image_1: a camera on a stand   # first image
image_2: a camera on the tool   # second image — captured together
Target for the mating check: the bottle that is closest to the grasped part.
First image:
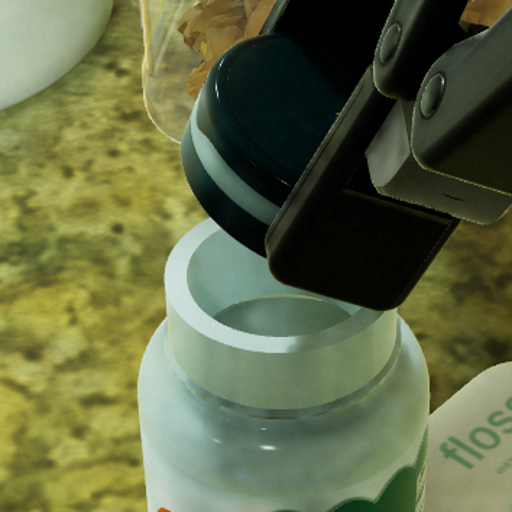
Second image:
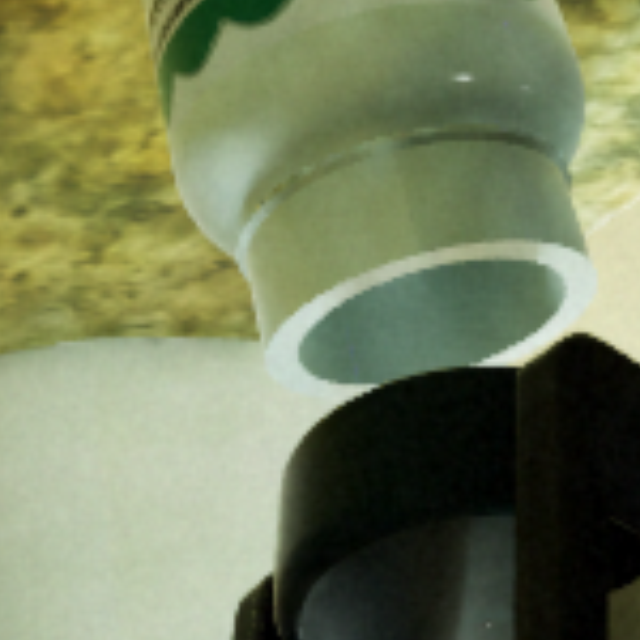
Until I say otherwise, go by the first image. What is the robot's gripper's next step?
Swing the grasped part's back end 21 deg left and 3 deg farther from the camera, pivoting on its leading end. Shift the grasped part 0.37 cm left and 0.29 cm farther from the camera. Then slide it straight on.
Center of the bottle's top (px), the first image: x=280, y=271
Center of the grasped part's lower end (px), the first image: x=303, y=183
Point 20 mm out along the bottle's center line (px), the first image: x=279, y=175
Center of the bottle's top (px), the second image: x=435, y=327
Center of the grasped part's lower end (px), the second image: x=480, y=491
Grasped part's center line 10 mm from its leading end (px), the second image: x=485, y=580
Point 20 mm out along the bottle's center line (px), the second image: x=482, y=499
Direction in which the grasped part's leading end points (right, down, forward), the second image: [-0.04, -0.64, 0.77]
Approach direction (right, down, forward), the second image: [-0.26, -0.81, 0.53]
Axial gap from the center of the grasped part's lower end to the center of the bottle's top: 2.05 cm
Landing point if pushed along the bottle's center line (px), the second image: x=430, y=311
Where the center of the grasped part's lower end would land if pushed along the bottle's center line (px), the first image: x=303, y=283
